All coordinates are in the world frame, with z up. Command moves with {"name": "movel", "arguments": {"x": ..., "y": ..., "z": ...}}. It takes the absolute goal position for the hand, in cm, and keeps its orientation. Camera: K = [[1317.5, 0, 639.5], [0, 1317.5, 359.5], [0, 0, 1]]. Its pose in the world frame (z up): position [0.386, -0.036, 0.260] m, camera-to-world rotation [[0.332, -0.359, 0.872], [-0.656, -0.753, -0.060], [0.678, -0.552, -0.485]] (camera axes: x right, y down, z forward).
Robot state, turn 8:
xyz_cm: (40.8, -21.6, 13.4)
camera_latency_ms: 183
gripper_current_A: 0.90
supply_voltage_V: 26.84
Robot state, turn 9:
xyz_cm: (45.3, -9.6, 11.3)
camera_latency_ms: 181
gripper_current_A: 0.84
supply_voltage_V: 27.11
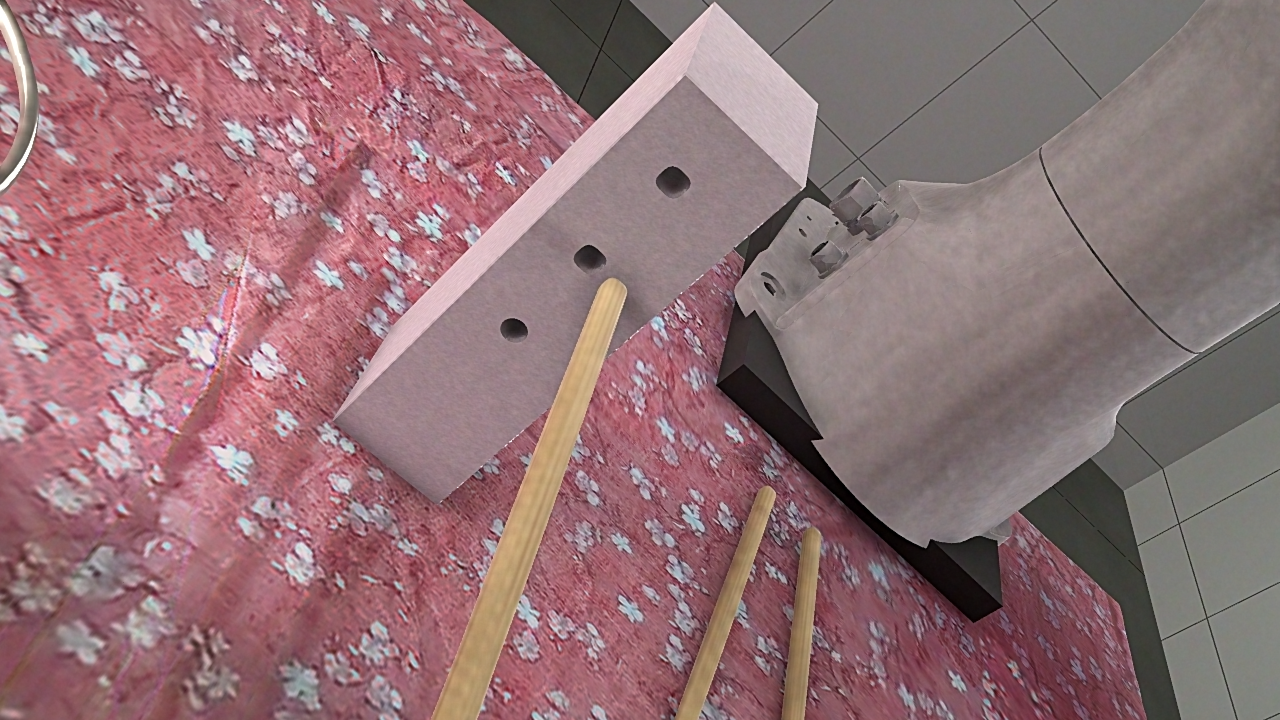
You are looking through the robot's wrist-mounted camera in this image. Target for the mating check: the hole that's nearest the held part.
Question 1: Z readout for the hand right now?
11.3 cm
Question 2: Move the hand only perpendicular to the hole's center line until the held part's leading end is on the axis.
{"name": "movel", "arguments": {"x": 45.1, "y": -8.7, "z": 11.2}}
